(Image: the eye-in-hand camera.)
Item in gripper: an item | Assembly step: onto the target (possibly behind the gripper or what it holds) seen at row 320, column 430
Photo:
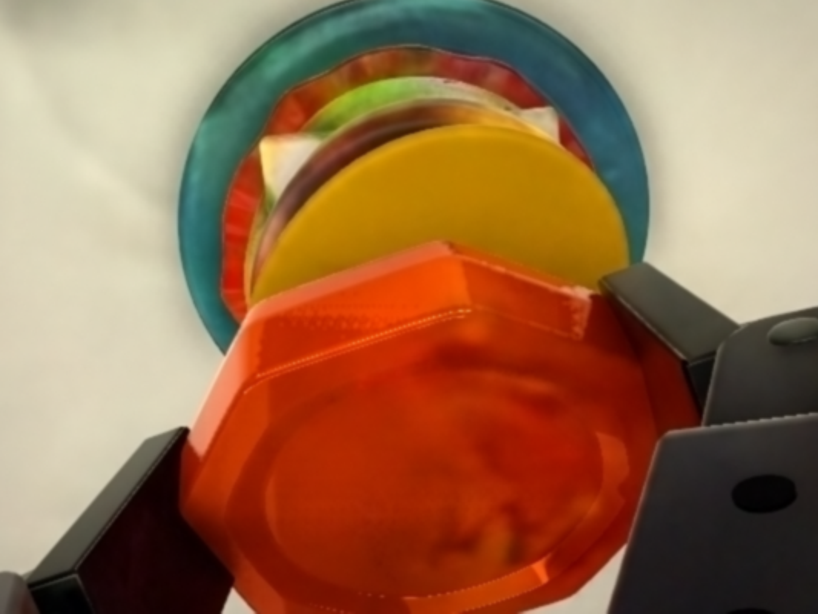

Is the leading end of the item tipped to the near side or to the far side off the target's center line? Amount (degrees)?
14 degrees to the near side

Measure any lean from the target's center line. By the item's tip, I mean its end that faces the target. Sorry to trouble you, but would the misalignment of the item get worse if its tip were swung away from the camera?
No

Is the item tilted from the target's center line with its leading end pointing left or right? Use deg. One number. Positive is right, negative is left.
-2

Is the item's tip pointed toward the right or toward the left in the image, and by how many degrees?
Toward the left, 2°

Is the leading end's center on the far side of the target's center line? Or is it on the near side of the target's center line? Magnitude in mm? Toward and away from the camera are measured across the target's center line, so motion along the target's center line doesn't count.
5.6 mm to the far side

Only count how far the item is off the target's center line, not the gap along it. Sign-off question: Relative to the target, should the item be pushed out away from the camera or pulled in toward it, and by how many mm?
In toward the camera, 5.6 mm

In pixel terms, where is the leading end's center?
(419, 421)

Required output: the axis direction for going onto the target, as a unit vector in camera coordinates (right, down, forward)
[-0.03, -0.35, 0.94]

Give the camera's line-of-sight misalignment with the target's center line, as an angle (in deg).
26

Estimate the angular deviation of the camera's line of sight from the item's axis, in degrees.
48

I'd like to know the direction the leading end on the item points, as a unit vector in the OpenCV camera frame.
[-0.10, -0.56, 0.82]

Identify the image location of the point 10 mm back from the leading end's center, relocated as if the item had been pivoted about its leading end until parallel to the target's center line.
(424, 463)

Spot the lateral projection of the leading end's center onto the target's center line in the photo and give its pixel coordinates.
(443, 384)

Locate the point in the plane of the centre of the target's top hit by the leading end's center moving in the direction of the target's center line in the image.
(409, 353)
